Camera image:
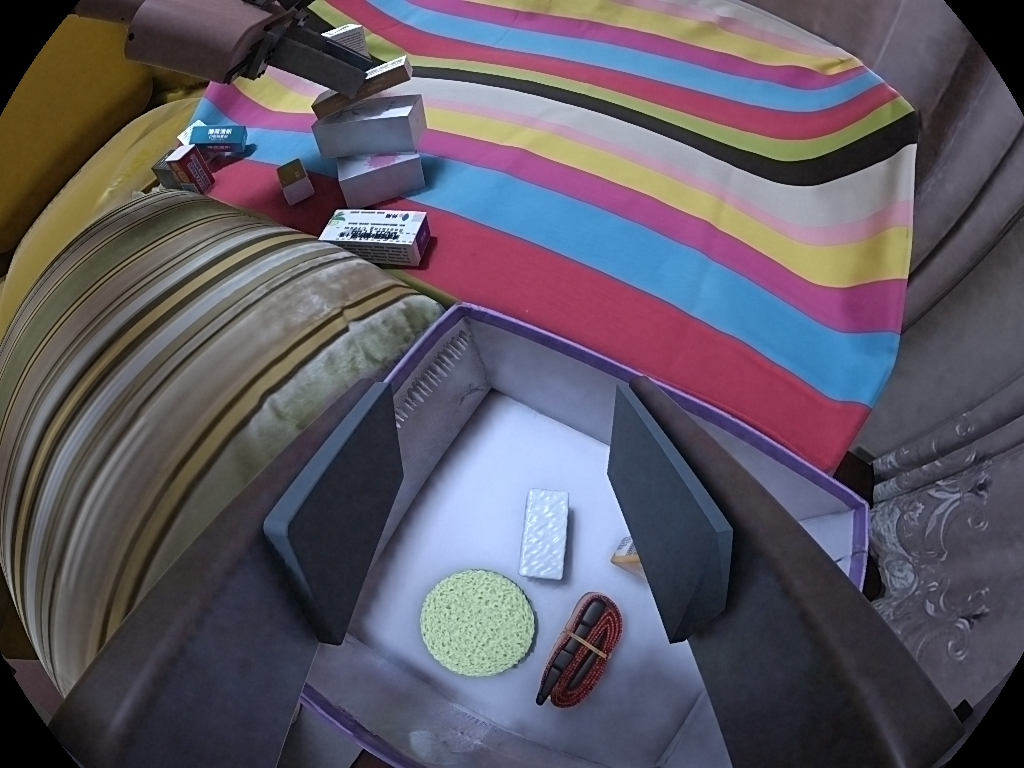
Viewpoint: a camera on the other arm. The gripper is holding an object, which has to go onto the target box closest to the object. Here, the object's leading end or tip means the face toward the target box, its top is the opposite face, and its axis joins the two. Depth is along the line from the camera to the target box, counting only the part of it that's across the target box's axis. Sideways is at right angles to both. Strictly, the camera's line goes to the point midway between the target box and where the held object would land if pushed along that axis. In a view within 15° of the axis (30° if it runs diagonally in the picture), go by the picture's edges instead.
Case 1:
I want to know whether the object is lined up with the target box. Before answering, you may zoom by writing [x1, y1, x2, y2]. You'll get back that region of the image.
[260, 0, 490, 230]
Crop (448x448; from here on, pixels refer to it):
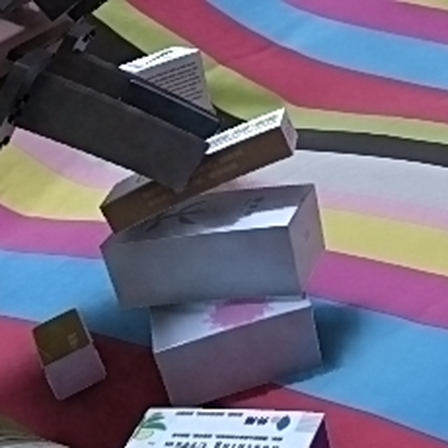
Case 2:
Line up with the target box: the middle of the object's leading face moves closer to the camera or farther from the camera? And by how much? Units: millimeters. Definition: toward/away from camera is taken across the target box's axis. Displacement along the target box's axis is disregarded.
Hard to tell from this view: probably between 10.0 mm closer and 0.0 mm. A closer look or another angle would help.
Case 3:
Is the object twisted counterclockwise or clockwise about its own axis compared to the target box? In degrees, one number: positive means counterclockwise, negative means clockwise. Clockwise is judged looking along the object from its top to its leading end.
14
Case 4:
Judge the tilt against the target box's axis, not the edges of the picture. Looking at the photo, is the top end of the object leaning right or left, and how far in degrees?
Left, 12°
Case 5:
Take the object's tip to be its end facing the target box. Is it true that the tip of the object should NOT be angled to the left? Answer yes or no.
no
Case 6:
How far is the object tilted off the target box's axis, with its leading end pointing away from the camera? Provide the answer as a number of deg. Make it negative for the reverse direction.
-6
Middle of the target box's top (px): (205, 211)
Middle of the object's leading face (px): (205, 182)
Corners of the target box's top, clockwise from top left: (138, 202), (315, 182), (287, 225), (97, 247)
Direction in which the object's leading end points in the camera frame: [0.23, 0.43, 0.87]
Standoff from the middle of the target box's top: 11.5 mm
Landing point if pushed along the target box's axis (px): (211, 205)
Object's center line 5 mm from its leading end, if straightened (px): (203, 172)
